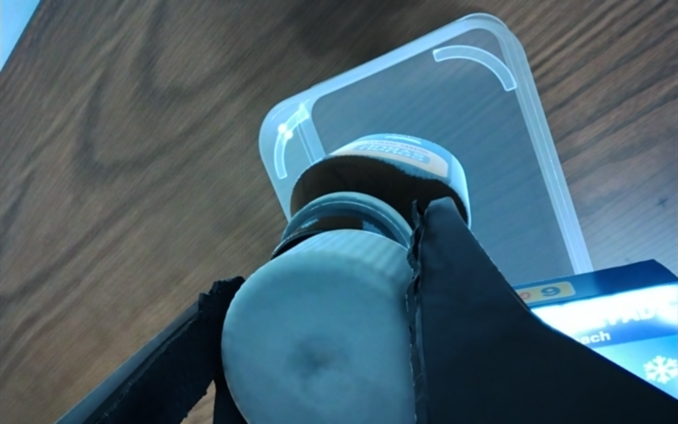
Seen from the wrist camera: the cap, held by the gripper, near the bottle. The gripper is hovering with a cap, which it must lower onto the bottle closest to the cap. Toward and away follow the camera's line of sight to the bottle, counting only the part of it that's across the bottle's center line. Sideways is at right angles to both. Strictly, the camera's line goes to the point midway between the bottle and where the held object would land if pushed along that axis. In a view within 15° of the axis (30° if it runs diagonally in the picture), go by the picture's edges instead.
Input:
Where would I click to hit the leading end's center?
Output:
[352, 323]

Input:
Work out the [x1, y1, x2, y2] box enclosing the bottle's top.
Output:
[261, 230, 397, 359]

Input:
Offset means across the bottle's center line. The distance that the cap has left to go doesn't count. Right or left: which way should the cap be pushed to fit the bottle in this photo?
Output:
It should be pushed to the left.

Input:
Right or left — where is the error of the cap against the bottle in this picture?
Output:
Right

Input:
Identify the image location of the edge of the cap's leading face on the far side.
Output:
[312, 396]

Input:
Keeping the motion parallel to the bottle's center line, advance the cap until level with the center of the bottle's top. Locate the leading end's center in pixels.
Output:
[361, 303]

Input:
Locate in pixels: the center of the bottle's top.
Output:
[327, 297]

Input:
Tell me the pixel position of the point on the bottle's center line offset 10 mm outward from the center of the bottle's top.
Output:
[309, 327]

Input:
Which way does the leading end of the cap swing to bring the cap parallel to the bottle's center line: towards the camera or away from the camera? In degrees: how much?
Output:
Towards, 6°

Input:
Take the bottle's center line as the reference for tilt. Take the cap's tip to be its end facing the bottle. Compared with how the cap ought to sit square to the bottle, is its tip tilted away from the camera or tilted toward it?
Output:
Away from the camera

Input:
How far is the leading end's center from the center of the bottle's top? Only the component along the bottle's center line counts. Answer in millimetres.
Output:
6.9 mm

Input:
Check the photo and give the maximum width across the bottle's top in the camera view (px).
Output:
142 px

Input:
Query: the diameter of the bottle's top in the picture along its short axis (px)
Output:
122 px

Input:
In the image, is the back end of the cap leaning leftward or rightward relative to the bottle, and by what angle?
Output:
Leftward, 5°

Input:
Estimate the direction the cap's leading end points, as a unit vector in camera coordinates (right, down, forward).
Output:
[0.29, -0.13, 0.95]
